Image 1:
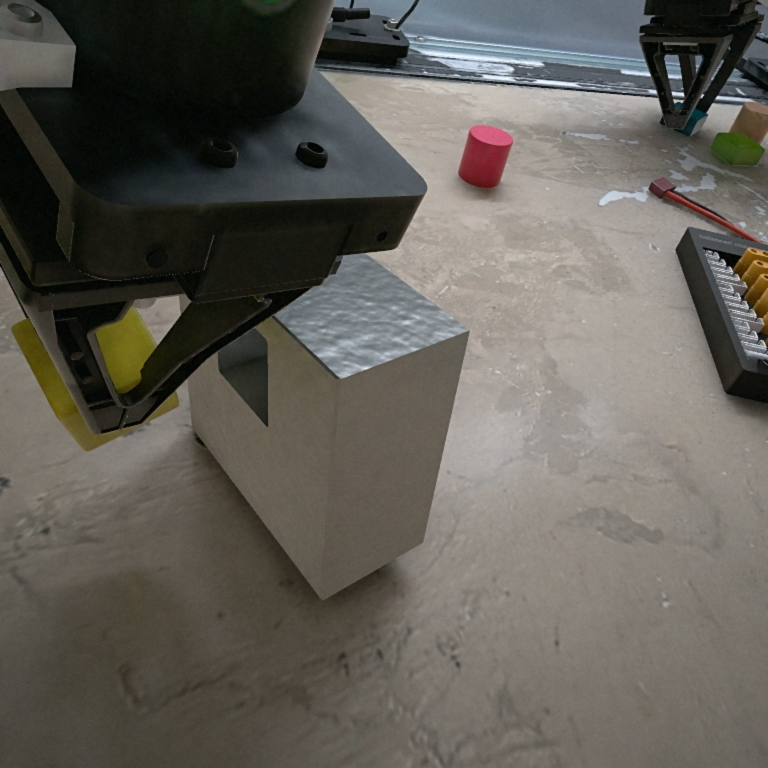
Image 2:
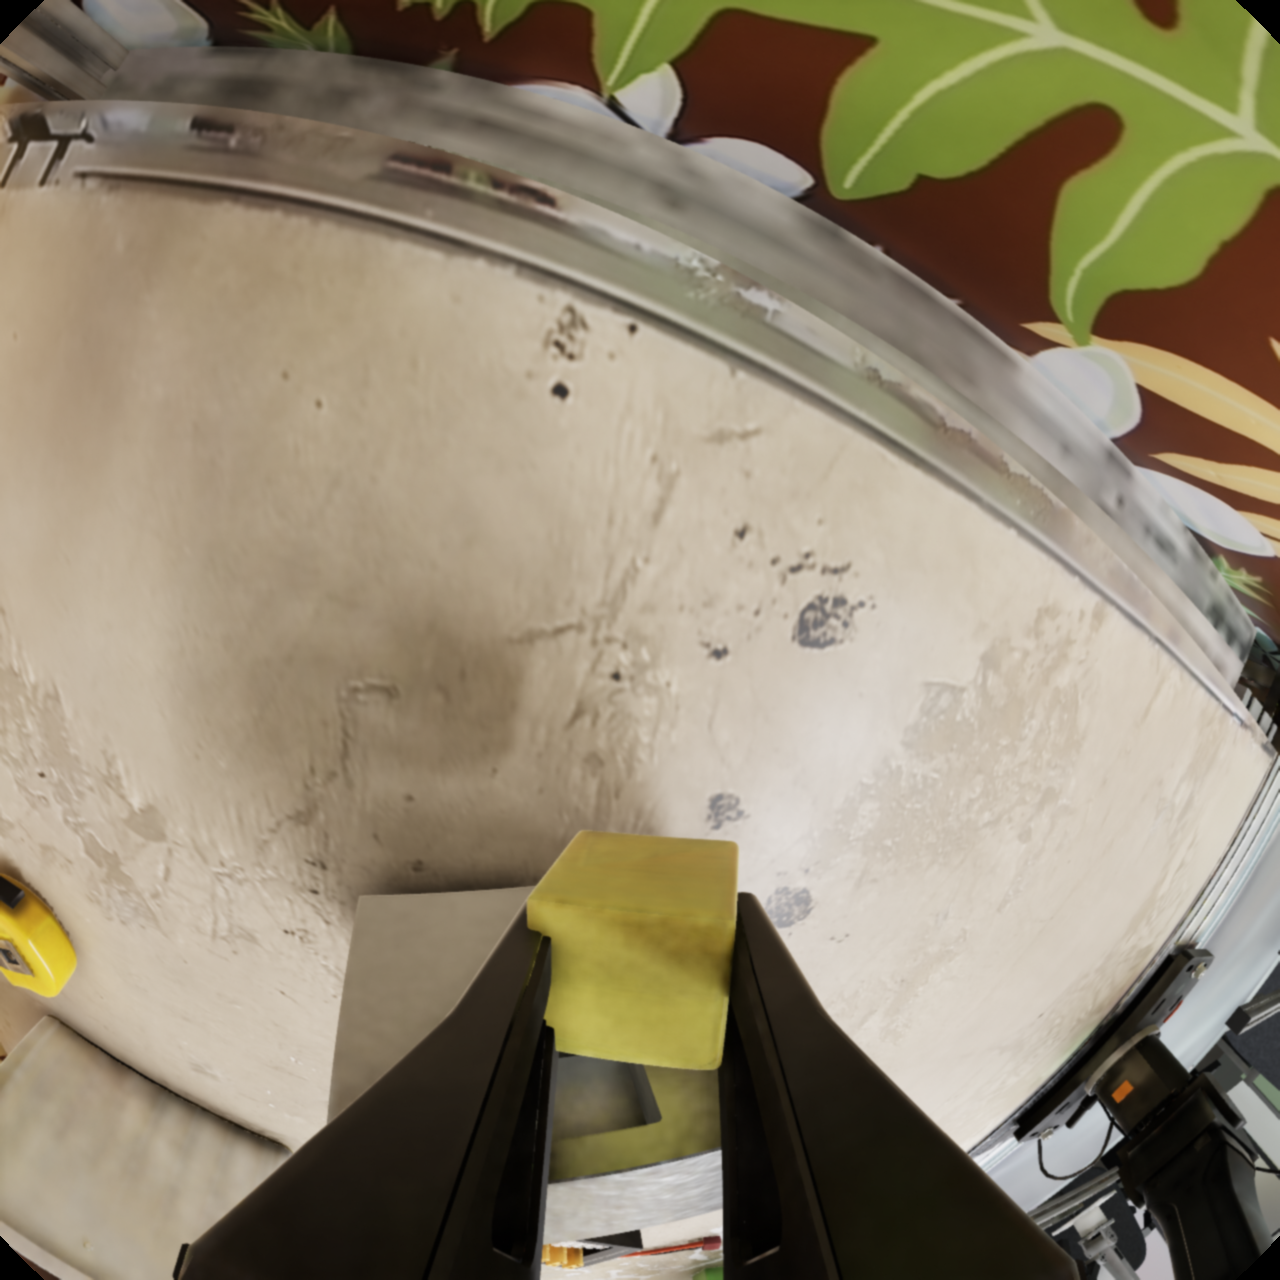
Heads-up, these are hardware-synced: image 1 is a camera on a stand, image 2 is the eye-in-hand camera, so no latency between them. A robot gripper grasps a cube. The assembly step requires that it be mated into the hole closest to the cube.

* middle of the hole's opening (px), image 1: [240, 357]
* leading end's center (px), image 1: [151, 345]
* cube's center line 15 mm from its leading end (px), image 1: [101, 368]
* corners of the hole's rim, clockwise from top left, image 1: [213, 285], [267, 340], [268, 428], [218, 371]
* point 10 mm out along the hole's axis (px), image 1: [209, 367]
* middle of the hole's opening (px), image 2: [564, 1072]
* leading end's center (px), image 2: [641, 1011]
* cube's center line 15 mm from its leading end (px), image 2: [643, 944]
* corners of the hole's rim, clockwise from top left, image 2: [479, 1022], [623, 1005], [663, 1121], [493, 1146]
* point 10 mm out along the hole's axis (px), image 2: [561, 1045]
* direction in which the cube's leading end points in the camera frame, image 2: [-0.02, 1.00, 0.06]
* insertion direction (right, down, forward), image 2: [-0.03, 0.96, 0.28]
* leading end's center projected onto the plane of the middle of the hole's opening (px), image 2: [637, 1069]
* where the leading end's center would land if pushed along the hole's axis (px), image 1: [217, 326]

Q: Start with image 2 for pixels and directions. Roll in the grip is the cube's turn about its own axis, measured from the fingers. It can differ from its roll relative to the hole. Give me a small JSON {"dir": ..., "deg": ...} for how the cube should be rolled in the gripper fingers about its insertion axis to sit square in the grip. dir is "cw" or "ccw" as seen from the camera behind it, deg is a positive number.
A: {"dir": "ccw", "deg": 9.8}

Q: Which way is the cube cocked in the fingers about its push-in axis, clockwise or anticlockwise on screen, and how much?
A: clockwise, 9.8°

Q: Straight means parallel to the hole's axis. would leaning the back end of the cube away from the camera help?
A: no

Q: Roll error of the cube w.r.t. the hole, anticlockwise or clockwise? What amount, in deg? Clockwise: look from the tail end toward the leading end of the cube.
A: 25.1° clockwise

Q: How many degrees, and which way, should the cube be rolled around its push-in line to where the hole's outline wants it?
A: 25.1° counterclockwise.

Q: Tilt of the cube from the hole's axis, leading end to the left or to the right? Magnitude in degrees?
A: 0.1° left

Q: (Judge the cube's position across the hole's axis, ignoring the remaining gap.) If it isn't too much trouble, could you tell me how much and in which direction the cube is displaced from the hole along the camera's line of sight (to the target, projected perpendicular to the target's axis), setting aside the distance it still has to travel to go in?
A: 0.6 mm away from the camera

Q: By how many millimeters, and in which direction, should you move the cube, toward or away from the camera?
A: 0.6 mm toward the camera

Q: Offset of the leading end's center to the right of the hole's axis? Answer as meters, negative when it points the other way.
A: 0.0146

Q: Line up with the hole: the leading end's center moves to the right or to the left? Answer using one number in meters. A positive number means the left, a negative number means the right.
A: 0.0146
